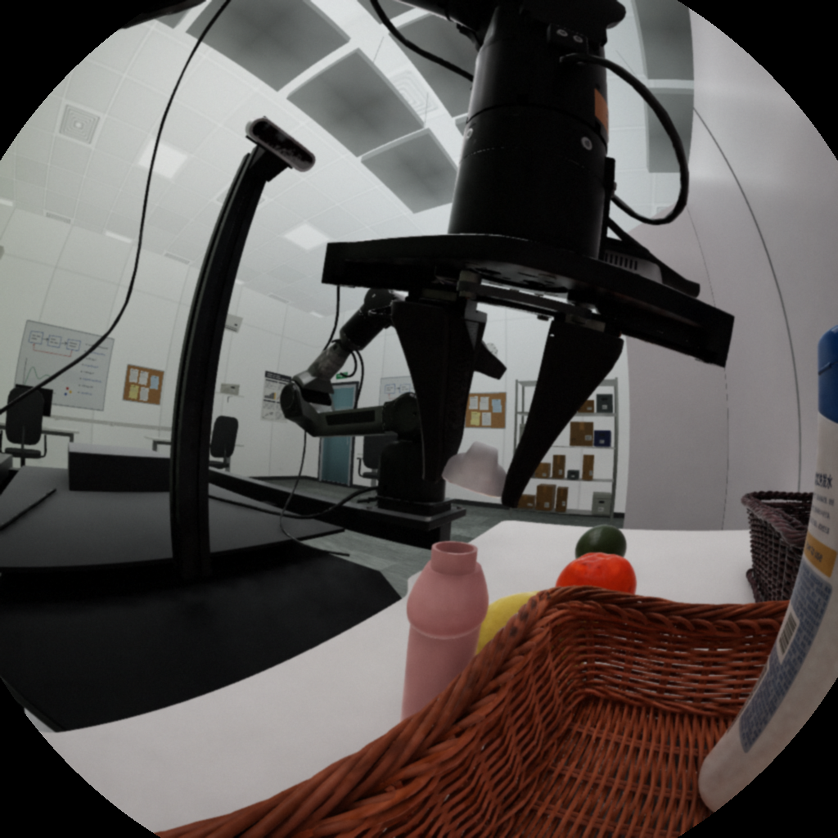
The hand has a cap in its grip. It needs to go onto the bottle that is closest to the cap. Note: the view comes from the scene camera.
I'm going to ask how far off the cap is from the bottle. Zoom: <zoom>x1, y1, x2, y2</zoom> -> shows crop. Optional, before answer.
<zoom>370, 420, 530, 580</zoom>
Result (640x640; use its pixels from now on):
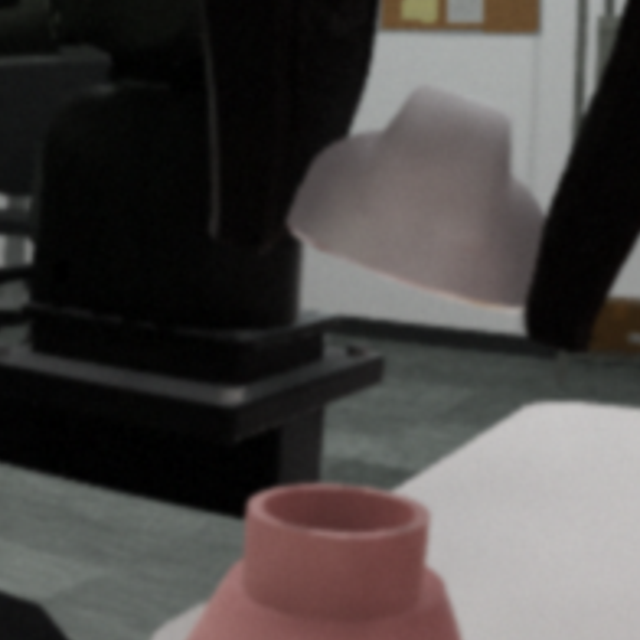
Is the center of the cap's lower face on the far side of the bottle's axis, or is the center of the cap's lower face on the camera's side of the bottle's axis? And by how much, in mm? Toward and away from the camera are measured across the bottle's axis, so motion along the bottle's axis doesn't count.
7.4 mm to the far side
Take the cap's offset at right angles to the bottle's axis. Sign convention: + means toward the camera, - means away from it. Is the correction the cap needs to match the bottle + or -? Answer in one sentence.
The correction is +.
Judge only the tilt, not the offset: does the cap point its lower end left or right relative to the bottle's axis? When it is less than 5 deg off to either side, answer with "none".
Left
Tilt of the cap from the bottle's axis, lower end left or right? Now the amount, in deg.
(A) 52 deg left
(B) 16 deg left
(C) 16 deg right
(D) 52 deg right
B
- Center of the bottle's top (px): (338, 509)
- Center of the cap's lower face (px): (407, 269)
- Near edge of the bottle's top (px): (334, 536)
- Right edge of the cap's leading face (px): (531, 310)
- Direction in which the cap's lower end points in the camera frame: [-0.32, 0.95, -0.02]
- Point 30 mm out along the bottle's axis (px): (358, 224)
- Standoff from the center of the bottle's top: 24.9 mm
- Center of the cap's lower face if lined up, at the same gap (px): (355, 274)
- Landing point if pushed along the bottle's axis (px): (390, 493)
